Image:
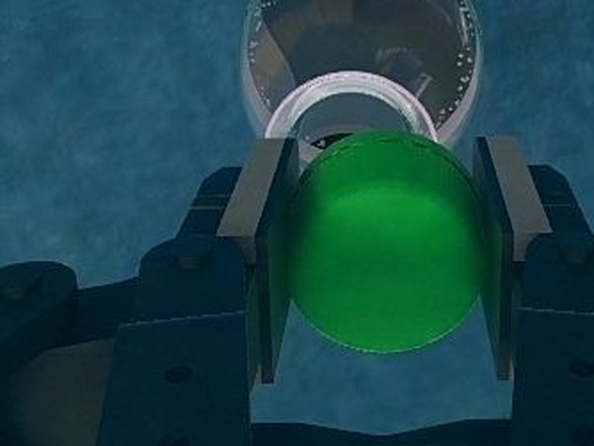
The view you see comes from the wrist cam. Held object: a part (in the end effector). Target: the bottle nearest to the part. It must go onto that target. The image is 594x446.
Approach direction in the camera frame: [-0.04, -0.25, 0.97]
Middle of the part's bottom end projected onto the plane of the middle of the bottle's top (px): x=385, y=192
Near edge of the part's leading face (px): x=391, y=128
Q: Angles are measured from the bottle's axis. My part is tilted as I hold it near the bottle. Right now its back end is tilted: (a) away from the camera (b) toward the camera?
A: a
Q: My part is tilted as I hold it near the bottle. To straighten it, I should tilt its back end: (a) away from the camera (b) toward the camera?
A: b
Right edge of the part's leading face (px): x=479, y=217
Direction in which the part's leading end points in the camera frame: [-0.05, -0.34, 0.94]
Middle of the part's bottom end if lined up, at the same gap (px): x=345, y=214
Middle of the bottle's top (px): x=347, y=192
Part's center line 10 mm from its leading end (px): x=385, y=248
